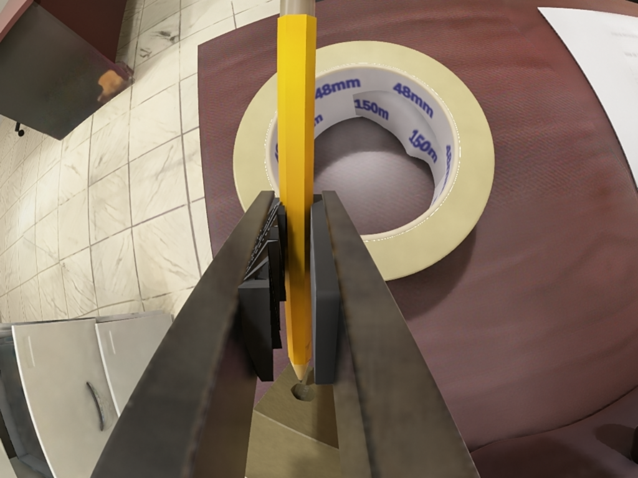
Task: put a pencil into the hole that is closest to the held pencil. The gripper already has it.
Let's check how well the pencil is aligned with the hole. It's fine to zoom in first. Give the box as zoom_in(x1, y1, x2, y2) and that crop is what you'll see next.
zoom_in(250, 320, 350, 420)
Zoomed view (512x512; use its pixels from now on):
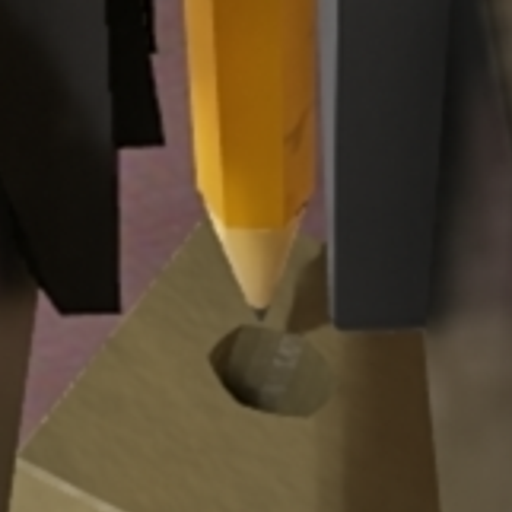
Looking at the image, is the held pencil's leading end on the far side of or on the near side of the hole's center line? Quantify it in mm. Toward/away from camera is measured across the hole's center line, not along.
Near side, 0.7 mm
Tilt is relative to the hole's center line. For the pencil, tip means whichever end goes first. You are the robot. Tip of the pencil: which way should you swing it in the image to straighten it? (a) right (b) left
b
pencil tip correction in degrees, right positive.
-12
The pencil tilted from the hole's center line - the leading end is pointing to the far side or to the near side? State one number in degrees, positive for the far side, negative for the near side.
18
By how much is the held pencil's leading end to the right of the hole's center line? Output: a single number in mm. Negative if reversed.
-2.4
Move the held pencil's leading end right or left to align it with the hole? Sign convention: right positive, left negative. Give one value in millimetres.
2.4
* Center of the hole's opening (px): (273, 370)
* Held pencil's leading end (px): (260, 318)
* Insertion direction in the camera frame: [-0.29, 0.92, 0.26]
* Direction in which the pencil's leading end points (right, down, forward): [-0.02, 0.86, 0.51]
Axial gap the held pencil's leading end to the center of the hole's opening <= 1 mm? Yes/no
No
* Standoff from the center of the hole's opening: 5.6 mm
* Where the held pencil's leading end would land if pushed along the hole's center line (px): (242, 365)
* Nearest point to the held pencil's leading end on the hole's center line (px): (292, 323)
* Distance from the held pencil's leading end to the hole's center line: 2.5 mm
